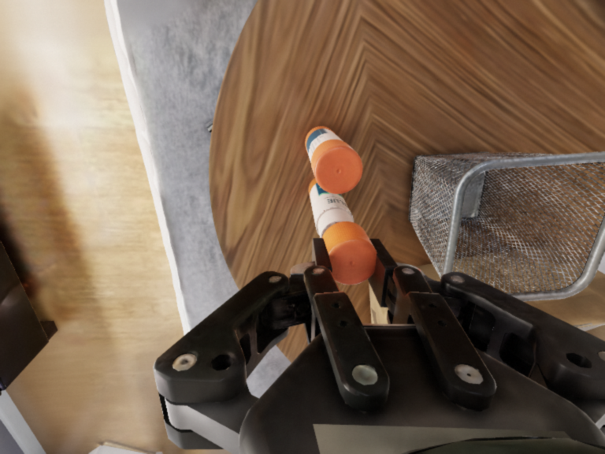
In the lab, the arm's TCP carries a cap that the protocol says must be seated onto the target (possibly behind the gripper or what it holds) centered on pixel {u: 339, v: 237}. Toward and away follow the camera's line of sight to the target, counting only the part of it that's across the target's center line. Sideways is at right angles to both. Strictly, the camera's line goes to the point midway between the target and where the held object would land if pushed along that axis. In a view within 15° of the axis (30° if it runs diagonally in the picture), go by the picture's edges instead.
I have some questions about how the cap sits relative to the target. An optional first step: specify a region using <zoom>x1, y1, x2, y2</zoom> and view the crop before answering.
<zoom>300, 210, 400, 310</zoom>
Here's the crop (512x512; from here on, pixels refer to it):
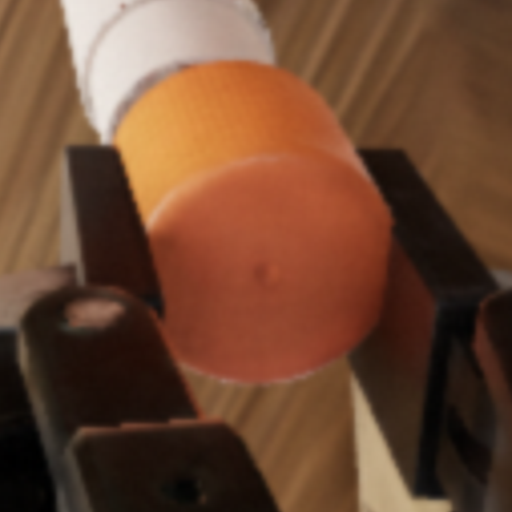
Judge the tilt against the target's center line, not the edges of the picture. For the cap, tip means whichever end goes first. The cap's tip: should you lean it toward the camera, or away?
toward
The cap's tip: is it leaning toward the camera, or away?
away
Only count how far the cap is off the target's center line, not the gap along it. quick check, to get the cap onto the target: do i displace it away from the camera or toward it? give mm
away from the camera, 2.4 mm
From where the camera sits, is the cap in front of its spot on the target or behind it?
in front
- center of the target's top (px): x=200, y=143
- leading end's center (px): x=225, y=171
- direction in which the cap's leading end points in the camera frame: [-0.03, -0.37, 0.93]
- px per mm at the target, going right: 8.1
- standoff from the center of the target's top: 12.6 mm
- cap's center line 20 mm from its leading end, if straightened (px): x=259, y=263
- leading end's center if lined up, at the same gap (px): x=218, y=193
